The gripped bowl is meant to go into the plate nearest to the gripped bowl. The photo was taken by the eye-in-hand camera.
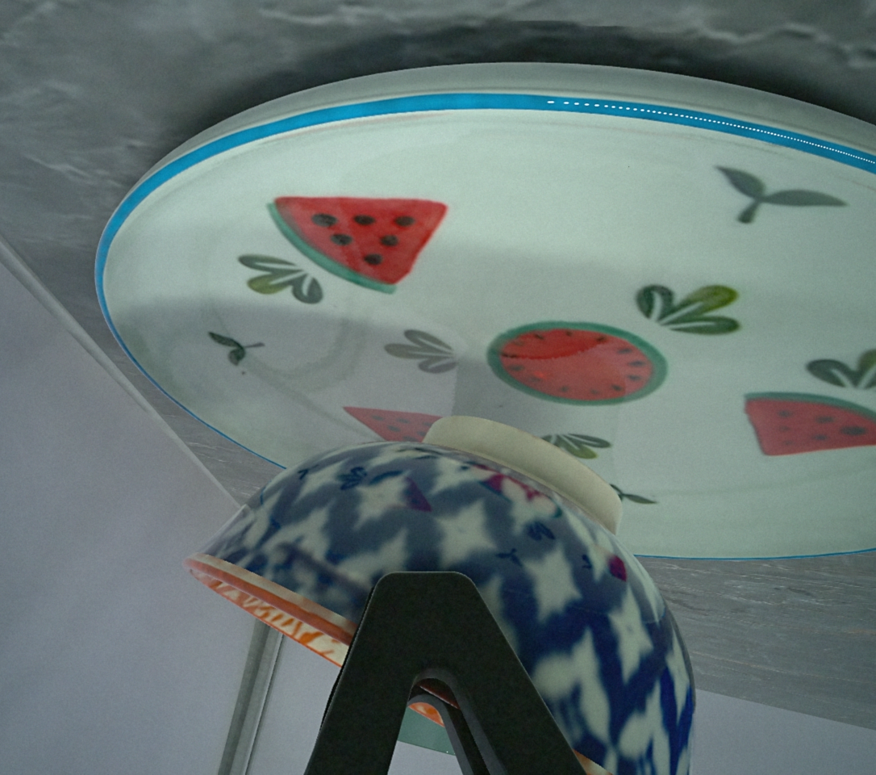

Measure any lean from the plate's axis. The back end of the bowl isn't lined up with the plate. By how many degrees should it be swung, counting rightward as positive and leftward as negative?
+15°
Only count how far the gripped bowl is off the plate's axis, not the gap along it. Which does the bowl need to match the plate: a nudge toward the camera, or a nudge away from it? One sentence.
It needs a nudge toward the camera.
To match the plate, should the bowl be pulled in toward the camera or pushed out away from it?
Pulled in
